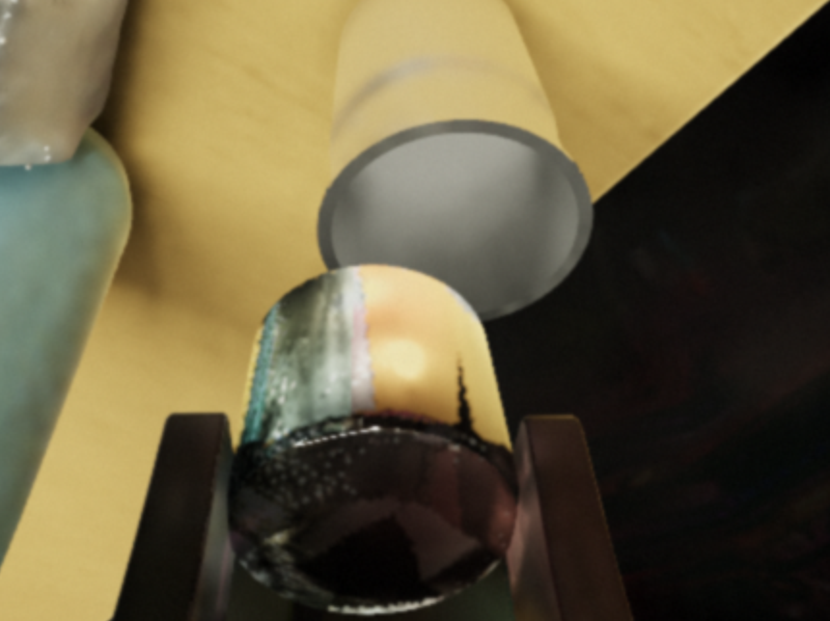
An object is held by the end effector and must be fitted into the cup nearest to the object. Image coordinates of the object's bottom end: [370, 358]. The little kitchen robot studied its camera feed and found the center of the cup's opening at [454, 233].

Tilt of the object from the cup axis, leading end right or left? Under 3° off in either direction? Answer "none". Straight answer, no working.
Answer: none
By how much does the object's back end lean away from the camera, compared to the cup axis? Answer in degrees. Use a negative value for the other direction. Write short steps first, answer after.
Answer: If it were straight, the object would be seen about 52° from end-on
It's seen about 42° from end-on
Its back end leans 52 - 42 = 10° closer to the camera, so its leading end points farther from the camera
So: -10
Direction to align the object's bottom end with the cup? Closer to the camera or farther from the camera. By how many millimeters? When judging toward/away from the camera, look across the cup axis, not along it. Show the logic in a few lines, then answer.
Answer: Leading end at [370, 358], cup at [454, 233]
Gap along the axis ≈ 38.7 mm
Pushed straight in, it lands at [369, 203]
Its miss has a component of 36.3 px closer to the camera
Scale that way ≈ 3.65 px/mm
Offset = 36.3 / 3.65 = 9.9 mm
So: Farther, 9.9 mm
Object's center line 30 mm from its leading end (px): [373, 524]
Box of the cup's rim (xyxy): [331, 132, 576, 315]
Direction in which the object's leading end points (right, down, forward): [-0.05, -0.48, 0.88]
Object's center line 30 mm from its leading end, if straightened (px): [372, 548]
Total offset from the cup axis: 19.7 mm
